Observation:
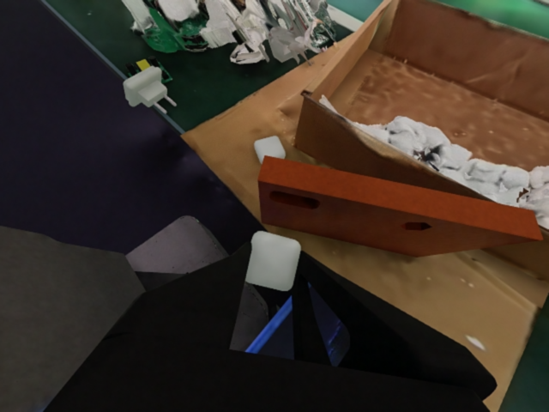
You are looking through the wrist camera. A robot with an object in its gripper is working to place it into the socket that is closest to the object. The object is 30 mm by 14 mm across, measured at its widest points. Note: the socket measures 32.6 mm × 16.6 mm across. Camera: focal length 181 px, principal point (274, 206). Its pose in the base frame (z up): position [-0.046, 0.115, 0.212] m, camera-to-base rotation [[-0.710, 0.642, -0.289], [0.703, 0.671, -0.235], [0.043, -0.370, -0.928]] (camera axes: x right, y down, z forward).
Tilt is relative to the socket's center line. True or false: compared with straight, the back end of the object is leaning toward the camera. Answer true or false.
false
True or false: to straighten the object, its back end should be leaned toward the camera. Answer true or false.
true
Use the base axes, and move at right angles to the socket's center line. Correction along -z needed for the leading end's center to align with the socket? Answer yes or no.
no
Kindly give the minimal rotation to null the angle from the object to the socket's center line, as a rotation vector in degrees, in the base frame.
[6, -9, 2]
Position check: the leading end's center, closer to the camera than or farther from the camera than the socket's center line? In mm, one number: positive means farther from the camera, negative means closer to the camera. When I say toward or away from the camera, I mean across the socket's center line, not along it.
+3.4
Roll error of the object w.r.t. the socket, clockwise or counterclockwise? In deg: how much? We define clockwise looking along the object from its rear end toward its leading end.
clockwise, 9 degrees
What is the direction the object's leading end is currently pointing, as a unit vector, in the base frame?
[-0.84, -0.50, 0.19]
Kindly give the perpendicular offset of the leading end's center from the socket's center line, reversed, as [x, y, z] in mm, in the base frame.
[-2.8, 4.3, 3.6]
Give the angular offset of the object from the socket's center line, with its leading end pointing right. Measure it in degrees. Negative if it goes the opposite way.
+3
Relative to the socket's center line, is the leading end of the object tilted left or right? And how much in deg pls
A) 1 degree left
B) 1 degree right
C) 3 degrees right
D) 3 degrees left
C
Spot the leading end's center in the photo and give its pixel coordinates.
(278, 235)
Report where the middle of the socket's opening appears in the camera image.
(294, 200)
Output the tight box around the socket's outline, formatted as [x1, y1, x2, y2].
[269, 190, 320, 209]
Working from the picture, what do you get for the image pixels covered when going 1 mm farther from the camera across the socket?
0.7
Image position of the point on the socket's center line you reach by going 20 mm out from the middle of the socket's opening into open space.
(288, 230)
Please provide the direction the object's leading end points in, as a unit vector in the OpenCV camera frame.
[0.25, -0.95, 0.19]
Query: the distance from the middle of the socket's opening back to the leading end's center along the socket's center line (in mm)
23.6 mm
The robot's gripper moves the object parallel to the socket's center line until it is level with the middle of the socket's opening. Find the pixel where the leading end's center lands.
(285, 201)
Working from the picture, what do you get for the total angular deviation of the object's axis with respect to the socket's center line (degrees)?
11 degrees
